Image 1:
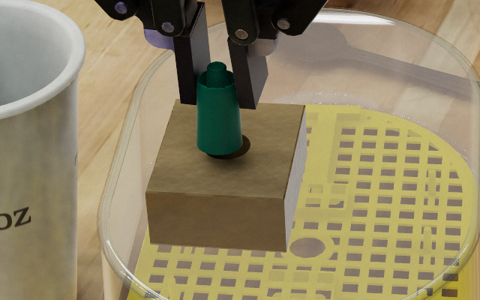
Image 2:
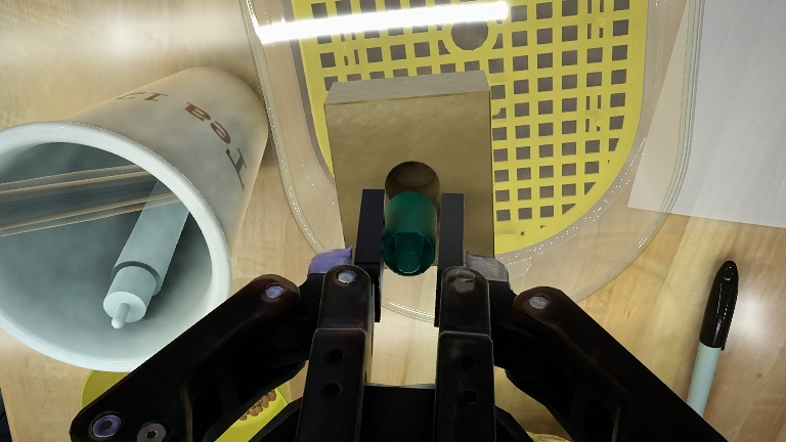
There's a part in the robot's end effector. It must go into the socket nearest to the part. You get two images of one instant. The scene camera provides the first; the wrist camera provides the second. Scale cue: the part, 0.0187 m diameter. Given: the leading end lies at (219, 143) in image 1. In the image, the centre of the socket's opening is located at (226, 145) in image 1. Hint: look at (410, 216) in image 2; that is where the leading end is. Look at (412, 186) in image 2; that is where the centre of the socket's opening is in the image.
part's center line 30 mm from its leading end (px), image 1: (217, 78)
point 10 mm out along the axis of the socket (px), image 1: (225, 125)
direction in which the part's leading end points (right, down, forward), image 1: [0.03, 0.85, 0.52]
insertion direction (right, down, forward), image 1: [0.05, 0.81, 0.58]
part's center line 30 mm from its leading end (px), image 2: (408, 253)
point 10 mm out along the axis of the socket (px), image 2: (411, 198)
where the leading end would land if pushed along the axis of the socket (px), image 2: (410, 207)
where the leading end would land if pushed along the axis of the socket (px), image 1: (220, 157)
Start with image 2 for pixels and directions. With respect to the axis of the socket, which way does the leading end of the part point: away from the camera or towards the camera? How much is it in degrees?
away, 5 degrees
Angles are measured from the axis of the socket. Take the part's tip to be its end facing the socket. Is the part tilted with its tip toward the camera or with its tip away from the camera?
It's tilted 5° with its tip away from the camera.
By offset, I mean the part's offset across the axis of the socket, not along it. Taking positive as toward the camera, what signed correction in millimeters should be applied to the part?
+8 mm
